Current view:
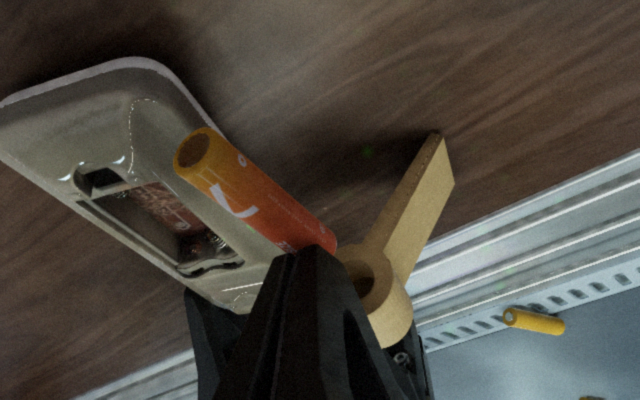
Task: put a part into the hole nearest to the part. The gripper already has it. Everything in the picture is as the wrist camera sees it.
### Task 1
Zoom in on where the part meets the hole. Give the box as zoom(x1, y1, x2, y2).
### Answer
zoom(210, 150, 460, 400)
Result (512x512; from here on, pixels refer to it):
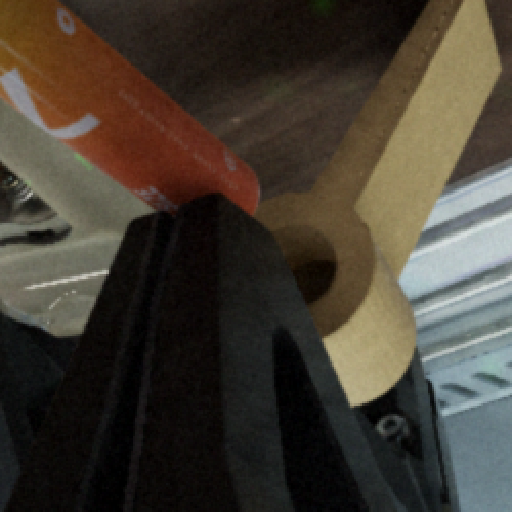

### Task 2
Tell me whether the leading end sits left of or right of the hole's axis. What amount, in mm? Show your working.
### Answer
Leading end at [228, 207], hole at [292, 266]
Gap along the axis ≈ 27.4 mm
Pushed straight in, it lands at [294, 291]
Its miss has a component of 1.1 px right
Scale that way ≈ 7.16 px/mm
Offset = 1.1 / 7.16 = 0.2 mm
Answer: Right, 0.2 mm

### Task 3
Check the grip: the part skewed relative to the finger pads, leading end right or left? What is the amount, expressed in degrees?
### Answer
Right, 1°

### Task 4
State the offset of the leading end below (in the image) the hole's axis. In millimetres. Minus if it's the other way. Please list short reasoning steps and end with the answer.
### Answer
Leading end at [228, 207], hole at [292, 266]
Gap along the axis ≈ 27.4 mm
Pushed straight in, it lands at [294, 291]
Its miss has a component of 25.6 px down in the image
Scale that way ≈ 6.92 px/mm
Offset = 25.6 / 6.92 = 3.7 mm
Answer: 3.7

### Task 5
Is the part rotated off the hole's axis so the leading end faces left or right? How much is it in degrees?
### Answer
Right, 12°

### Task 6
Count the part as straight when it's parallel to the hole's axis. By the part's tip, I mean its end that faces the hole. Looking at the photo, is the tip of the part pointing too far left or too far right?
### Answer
It's pointing too far right.
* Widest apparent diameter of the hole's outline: 91 px
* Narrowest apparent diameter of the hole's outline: 81 px
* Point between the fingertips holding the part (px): [208, 237]
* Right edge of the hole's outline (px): [337, 260]
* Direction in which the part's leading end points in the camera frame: [0.51, 0.47, 0.72]
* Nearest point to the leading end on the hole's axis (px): [227, 178]
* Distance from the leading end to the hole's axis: 3.7 mm
